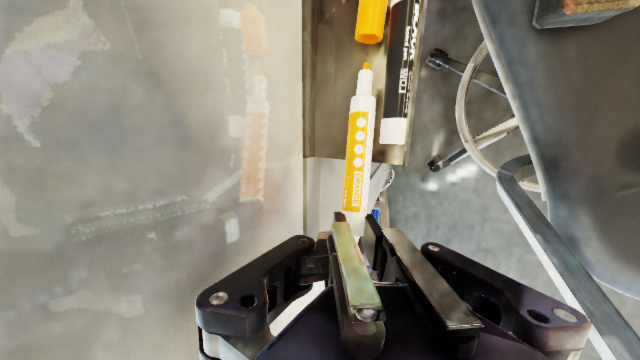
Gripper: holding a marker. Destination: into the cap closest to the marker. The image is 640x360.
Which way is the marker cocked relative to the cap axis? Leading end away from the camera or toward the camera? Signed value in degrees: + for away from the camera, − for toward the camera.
13
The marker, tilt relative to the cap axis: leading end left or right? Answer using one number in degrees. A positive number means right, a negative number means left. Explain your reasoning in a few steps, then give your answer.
Leading end at [366, 62]
50 mm back along its center line: [360, 135]
If it were straight, that would be at [356, 136]
The difference has a component of 3.7 px right
At about 1.43 px/mm, that's 3.7 / 1.43 = 2.6 mm
Its tail end leans asin(2.6 / 50) = 3° that way, so its leading end points left
Answer: -3
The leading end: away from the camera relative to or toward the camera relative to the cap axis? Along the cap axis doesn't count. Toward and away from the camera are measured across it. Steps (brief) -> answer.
Leading end at [366, 62], cap at [368, 38]
Gap along the axis ≈ 13.2 mm
Pushed straight in, it lands at [369, 41]
Its miss has a component of 2.8 px away from the camera
Scale that way ≈ 0.59 px/mm
Offset = 2.8 / 0.59 = 4.7 mm
Answer: away
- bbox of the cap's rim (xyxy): [357, 34, 378, 42]
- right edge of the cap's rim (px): [379, 39]
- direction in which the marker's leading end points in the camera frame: [0.09, -1.00, 0.02]
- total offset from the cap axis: 4.8 mm
